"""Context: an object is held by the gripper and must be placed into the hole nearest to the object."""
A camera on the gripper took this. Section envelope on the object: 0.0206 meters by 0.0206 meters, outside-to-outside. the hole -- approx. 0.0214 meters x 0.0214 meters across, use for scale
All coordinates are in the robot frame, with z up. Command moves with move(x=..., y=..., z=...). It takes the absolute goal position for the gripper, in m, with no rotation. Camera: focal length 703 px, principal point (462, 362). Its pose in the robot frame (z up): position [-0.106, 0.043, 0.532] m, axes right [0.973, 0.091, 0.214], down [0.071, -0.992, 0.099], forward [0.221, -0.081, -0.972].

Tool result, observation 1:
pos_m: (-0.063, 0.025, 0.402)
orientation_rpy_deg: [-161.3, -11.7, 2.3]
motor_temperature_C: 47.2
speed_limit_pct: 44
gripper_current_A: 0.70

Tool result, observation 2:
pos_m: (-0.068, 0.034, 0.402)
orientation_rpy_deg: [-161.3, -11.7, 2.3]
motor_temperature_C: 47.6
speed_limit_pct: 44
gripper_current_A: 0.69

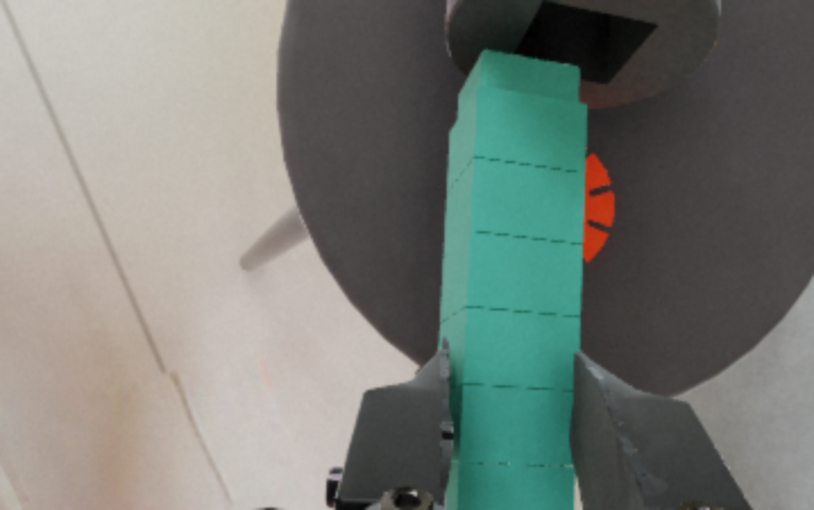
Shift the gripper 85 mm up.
move(x=-0.068, y=0.034, z=0.487)
